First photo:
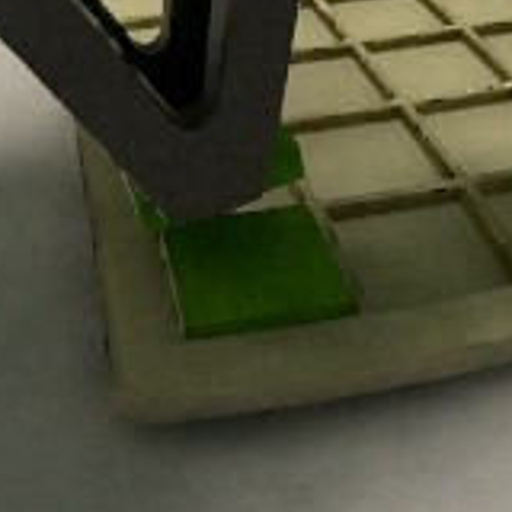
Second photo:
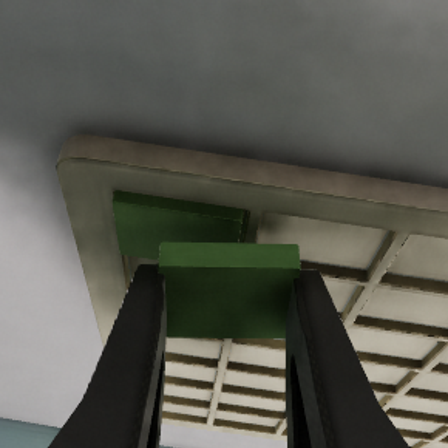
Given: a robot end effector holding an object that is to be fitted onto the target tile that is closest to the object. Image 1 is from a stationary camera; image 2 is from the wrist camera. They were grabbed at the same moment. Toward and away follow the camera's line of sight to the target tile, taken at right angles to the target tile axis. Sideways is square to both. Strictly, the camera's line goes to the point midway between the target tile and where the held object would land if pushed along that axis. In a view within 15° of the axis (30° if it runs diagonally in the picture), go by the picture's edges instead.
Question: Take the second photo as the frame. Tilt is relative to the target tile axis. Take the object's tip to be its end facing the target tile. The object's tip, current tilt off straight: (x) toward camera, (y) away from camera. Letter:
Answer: y

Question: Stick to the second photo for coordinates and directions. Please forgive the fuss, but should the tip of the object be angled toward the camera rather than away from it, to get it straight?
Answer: Yes

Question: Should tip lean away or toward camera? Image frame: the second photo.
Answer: toward

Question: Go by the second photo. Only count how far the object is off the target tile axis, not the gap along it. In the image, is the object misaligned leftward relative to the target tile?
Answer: No

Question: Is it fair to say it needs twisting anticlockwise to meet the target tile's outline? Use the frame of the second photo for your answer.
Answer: No

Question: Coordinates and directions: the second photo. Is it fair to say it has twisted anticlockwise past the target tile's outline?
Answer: Yes

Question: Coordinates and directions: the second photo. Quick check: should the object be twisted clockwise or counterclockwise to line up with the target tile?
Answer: clockwise

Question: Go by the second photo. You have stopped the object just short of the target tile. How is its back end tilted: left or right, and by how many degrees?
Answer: Right, 6°

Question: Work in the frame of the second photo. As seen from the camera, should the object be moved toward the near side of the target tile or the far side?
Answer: far

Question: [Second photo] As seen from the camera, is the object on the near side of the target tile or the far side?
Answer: near

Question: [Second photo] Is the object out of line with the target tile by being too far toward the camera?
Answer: Yes
